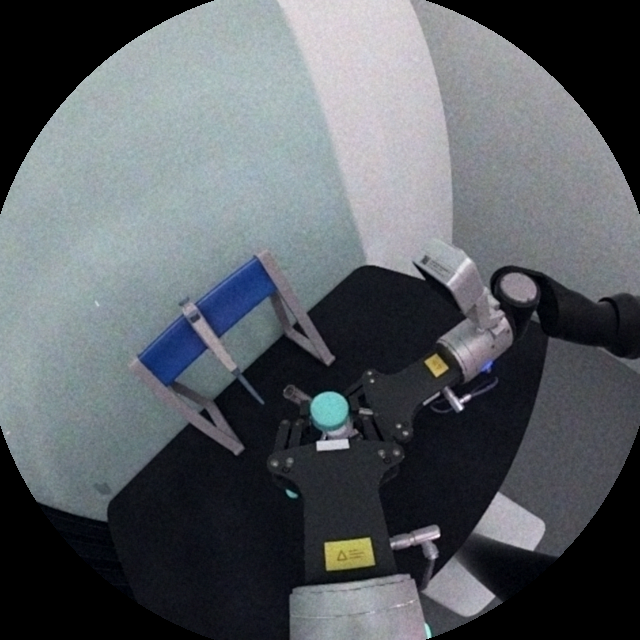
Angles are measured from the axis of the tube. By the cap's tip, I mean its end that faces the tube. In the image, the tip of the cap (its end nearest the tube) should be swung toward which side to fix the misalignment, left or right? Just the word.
right
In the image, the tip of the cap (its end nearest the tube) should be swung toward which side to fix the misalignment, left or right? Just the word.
right
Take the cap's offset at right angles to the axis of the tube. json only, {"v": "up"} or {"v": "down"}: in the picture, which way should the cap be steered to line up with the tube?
{"v": "down"}
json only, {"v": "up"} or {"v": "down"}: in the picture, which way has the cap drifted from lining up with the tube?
{"v": "up"}
